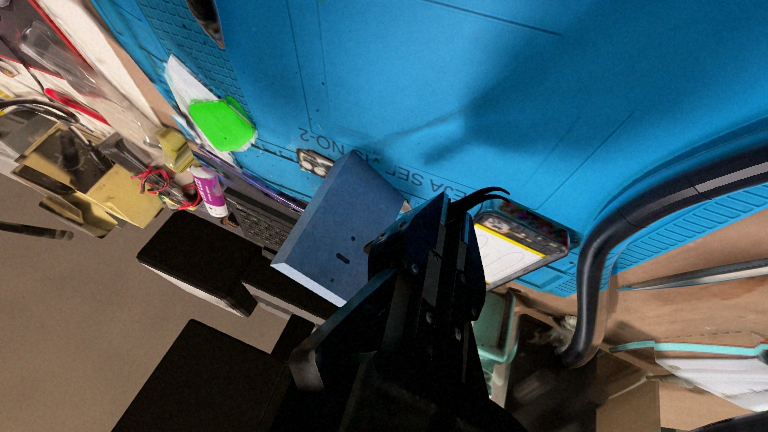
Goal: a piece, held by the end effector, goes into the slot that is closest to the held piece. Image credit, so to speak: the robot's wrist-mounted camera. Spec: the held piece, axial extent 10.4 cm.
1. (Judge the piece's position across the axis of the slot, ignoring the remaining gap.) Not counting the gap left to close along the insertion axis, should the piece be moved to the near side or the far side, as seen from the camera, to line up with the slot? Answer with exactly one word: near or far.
near
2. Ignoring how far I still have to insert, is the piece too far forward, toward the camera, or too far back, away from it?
It's too far back.
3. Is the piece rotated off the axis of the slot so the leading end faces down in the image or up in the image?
Down
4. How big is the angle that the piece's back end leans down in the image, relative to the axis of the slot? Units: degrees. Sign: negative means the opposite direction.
-11.0
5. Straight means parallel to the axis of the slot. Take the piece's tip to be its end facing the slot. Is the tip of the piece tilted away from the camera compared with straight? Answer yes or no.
no
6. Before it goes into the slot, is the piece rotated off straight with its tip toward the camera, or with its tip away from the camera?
It's rotated with its tip toward the camera.
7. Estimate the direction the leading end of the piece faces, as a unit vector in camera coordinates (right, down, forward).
[-0.64, 0.36, 0.68]
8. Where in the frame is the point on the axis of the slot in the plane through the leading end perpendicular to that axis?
(363, 256)
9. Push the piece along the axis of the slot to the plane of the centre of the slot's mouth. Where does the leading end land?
(345, 254)
